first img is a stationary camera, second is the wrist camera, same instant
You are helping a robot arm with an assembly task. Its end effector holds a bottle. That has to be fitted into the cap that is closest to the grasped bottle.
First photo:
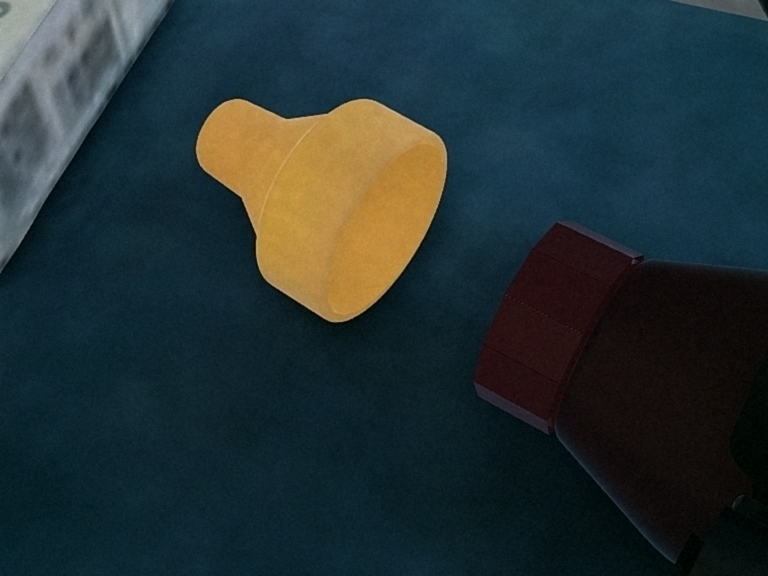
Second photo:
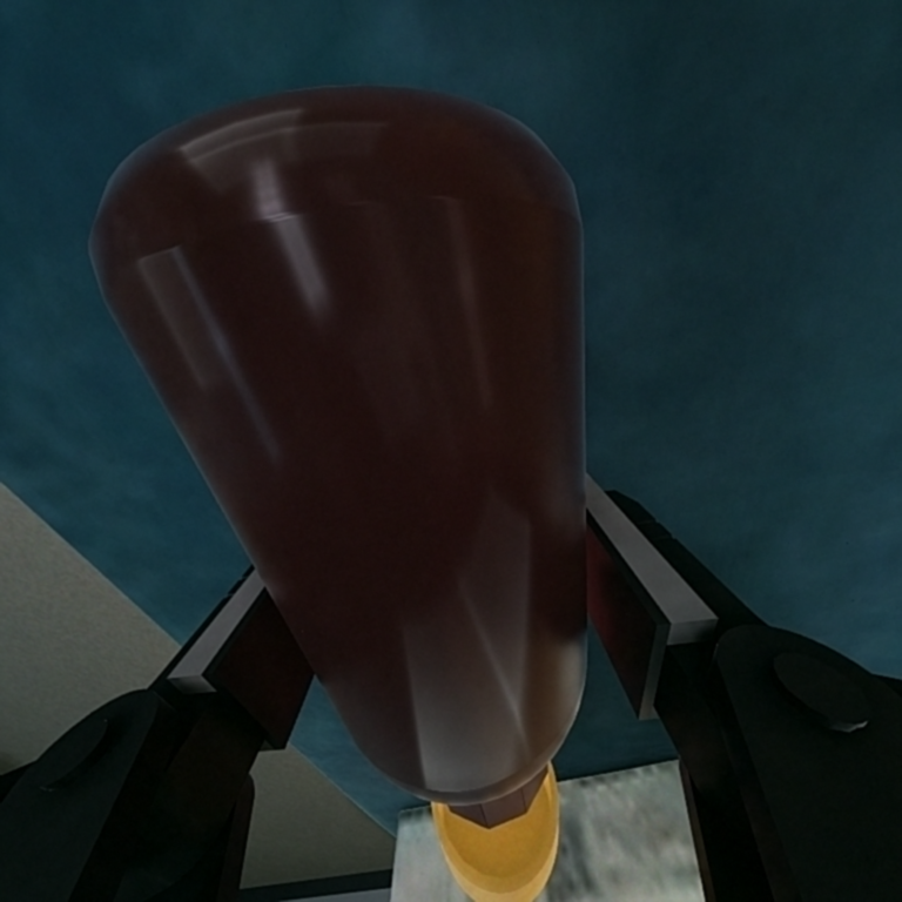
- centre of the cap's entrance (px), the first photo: (387, 231)
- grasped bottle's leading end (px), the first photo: (524, 308)
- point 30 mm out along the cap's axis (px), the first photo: (513, 305)
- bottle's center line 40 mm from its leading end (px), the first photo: (722, 409)
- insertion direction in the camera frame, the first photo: [-0.80, -0.49, 0.34]
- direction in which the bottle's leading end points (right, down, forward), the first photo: [-0.83, -0.44, 0.34]
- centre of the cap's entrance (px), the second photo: (491, 777)
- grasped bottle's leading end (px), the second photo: (484, 727)
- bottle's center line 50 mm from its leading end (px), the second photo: (455, 609)
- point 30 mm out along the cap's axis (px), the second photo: (484, 726)
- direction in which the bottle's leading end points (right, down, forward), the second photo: [0.18, 0.92, 0.36]
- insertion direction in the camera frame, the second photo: [0.13, 0.93, 0.34]
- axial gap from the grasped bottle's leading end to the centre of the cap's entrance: 32.4 mm
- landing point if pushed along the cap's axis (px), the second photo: (493, 783)
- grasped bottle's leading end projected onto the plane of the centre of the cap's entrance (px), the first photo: (386, 227)
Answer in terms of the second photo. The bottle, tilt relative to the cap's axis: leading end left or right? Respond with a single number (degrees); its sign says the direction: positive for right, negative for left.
+3
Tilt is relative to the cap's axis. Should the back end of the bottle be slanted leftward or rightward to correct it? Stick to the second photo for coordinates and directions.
It should be slanted rightward.
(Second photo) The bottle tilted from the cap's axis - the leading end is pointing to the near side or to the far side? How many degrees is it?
far side, 1°
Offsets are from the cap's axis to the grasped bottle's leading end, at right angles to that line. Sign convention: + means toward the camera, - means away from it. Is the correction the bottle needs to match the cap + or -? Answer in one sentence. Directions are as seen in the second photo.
The correction is -.
